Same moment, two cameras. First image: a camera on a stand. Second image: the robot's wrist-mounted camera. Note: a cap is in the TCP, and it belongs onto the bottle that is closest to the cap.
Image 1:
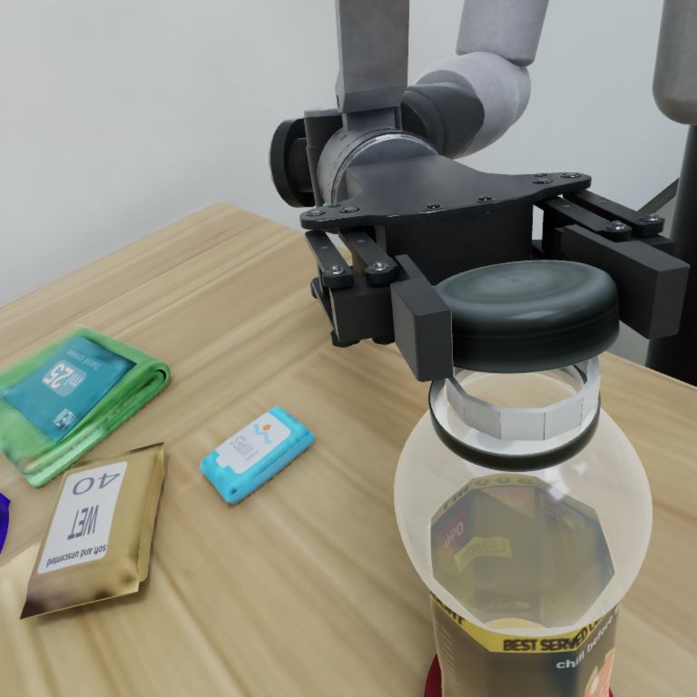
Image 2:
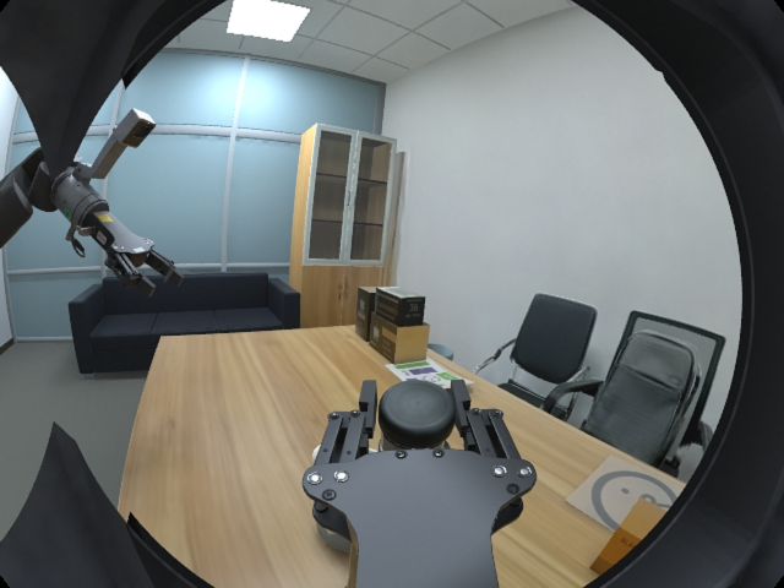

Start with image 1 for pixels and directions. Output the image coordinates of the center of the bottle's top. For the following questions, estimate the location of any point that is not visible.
(518, 360)
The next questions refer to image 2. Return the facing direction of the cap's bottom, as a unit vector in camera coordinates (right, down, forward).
[-0.03, 0.88, 0.47]
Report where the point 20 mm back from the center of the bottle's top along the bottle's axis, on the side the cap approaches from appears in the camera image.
(418, 400)
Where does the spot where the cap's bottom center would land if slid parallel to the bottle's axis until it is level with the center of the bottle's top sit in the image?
(414, 431)
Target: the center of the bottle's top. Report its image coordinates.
(414, 431)
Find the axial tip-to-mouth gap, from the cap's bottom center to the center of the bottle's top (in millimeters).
8.0
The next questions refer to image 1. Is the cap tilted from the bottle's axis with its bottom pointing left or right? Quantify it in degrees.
4° right
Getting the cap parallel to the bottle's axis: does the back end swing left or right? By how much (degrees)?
4° right
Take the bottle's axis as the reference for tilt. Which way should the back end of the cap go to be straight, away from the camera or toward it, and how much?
Toward the camera, 17 degrees.
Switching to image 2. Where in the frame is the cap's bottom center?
(416, 419)
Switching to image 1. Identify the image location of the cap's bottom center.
(518, 335)
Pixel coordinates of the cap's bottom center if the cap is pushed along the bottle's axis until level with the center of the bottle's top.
(518, 362)
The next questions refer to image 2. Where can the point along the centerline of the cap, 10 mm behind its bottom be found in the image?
(417, 406)
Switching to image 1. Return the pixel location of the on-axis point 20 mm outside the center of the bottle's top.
(518, 290)
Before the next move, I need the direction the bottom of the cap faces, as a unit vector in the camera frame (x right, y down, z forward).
[0.18, 0.92, 0.35]
